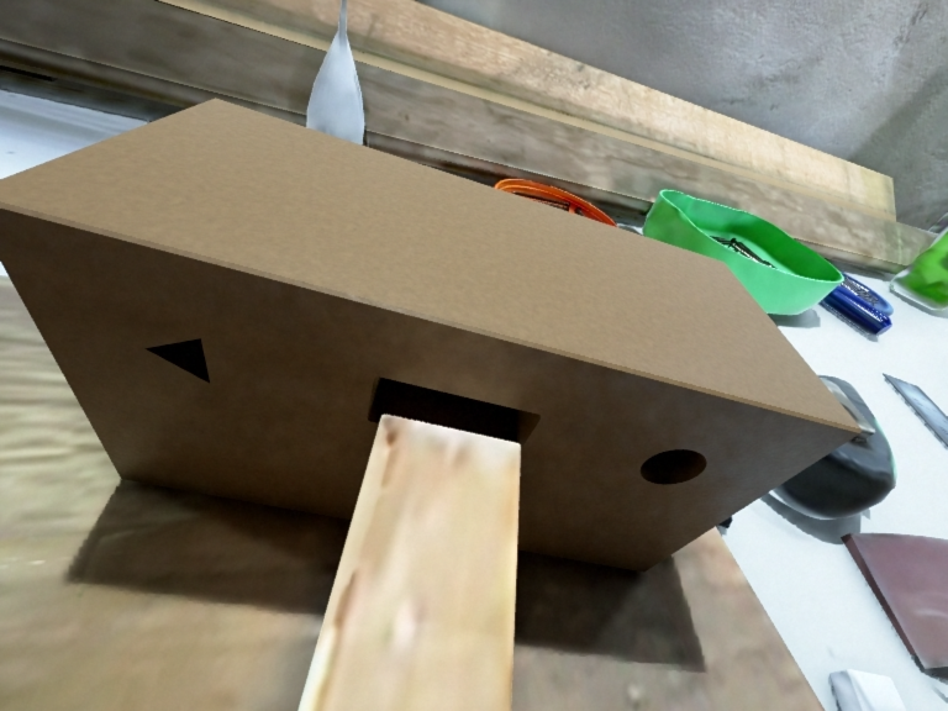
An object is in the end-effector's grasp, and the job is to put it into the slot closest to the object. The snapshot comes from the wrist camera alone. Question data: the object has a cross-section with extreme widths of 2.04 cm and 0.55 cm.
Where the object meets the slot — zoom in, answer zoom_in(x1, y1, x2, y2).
zoom_in(270, 270, 680, 680)
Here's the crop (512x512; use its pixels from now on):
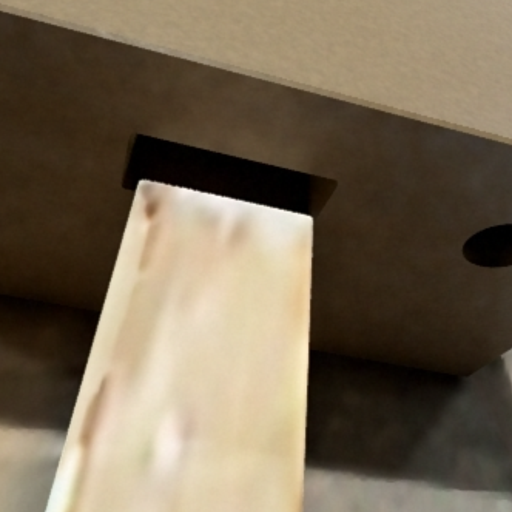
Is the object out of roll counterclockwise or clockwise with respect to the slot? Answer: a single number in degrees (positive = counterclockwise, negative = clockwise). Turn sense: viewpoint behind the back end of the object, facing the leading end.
1
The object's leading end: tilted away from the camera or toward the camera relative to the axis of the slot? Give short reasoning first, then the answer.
If it were straight, the object would be seen about 53° from end-on
It's seen about 63° from end-on
Its back end leans 63 - 53 = 10° away from the camera, so its leading end points toward the camera
So: toward
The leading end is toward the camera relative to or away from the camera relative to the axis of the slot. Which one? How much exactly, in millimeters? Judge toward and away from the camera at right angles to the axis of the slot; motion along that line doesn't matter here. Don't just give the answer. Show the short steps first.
Leading end at (224, 206), slot at (227, 184)
Gap along the axis ≈ 3.8 mm
Pushed straight in, it lands at (227, 182)
Its miss has a component of 2.6 px toward the camera
Scale that way ≈ 5.19 px/mm
Offset = 2.6 / 5.19 = 0.5 mm
So: 0.5 mm toward
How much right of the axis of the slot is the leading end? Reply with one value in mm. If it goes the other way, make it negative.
-0.1
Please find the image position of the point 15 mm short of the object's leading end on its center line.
(202, 343)
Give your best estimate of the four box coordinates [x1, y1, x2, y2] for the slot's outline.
[119, 131, 340, 229]
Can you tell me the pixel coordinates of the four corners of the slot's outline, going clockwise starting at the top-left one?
(130, 131), (340, 181), (309, 229), (119, 187)
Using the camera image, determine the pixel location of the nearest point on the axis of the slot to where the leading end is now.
(224, 209)
